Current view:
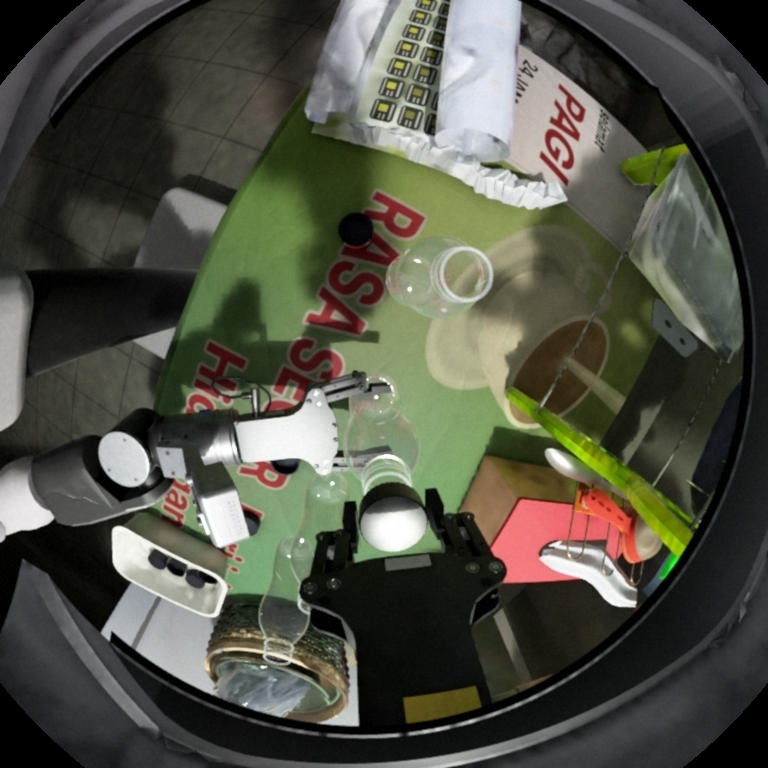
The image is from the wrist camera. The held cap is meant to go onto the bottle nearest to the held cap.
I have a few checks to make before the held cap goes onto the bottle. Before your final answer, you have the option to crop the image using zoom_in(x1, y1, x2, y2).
zoom_in(340, 450, 470, 580)
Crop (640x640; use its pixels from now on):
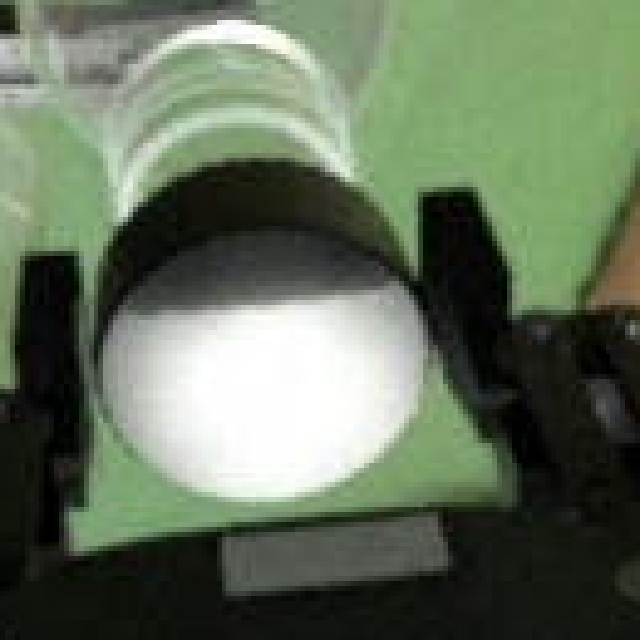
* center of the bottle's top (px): (237, 212)
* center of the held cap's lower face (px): (253, 297)
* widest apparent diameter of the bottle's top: 242 px
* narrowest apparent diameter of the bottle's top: 193 px
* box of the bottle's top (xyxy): [116, 112, 357, 306]
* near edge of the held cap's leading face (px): (231, 157)
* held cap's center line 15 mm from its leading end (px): (263, 359)
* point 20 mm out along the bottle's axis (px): (251, 301)
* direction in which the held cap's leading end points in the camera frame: [-0.06, -0.14, 0.99]
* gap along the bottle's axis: 21.4 mm
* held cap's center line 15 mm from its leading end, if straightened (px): (264, 373)
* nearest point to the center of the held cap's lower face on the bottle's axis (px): (252, 307)
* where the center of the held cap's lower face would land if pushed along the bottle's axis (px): (238, 203)
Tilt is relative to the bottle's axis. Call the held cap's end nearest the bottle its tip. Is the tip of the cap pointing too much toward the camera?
No
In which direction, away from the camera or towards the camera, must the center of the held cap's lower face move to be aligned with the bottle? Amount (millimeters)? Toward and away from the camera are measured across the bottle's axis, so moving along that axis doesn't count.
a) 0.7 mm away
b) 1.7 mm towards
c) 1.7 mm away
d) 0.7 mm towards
c
